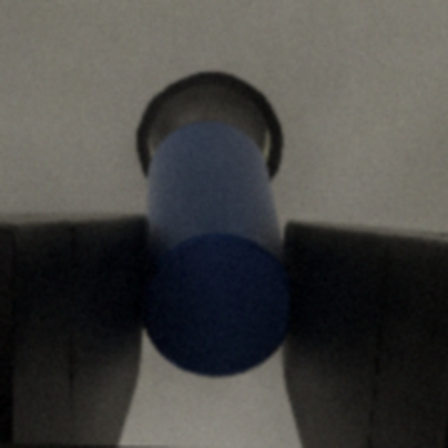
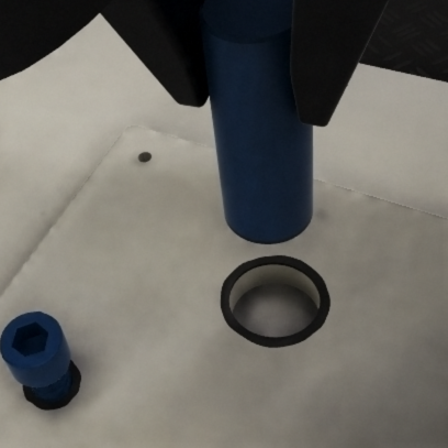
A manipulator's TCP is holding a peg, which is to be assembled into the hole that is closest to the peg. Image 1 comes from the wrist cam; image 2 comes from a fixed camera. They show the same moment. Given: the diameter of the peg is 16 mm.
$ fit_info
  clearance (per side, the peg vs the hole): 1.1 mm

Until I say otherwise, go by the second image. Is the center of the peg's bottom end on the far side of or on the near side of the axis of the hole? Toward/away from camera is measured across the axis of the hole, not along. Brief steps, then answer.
The second image: leading end at (268, 211), hole at (273, 298)
The first image: leading end at (207, 177), hole at (209, 144)
Let g be the gap along the axis, d the offset away from the second image's camera, and s the offset to the right in the second image
s ≈ 0.3 mm
In the second image it looks 16.2 mm out along the axis: 0.54 g + 0.84 d = 16.2
In the first image it looks 4.4 mm out along the axis: 0.26 g - 0.93 d - 0.26 s = 4.4
Solving: g = 26.1 mm, d = 2.5 mm
Final answer: Far side
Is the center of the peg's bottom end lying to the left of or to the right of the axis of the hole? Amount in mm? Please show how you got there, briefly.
Leading end at (268, 211), hole at (273, 298)
Gap along the axis ≈ 26.2 mm
Pushed straight in, it lands at (274, 288)
Its miss has a component of 1.5 px right
Scale that way ≈ 4.98 px/mm
Offset = 1.5 / 4.98 = 0.3 mm
Final answer: Right, 0.3 mm
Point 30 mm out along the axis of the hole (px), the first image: (211, 203)
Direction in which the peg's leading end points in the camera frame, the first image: [-0.02, -0.27, 0.96]
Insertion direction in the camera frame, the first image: [-0.01, -0.28, 0.96]
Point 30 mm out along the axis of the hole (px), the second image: (266, 209)
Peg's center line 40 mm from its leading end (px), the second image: (257, 49)
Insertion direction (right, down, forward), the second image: [0.26, 0.64, 0.72]
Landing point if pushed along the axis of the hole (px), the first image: (206, 127)
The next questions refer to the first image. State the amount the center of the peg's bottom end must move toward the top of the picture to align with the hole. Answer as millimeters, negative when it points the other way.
-2.5
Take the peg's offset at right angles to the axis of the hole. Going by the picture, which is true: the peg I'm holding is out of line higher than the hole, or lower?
higher
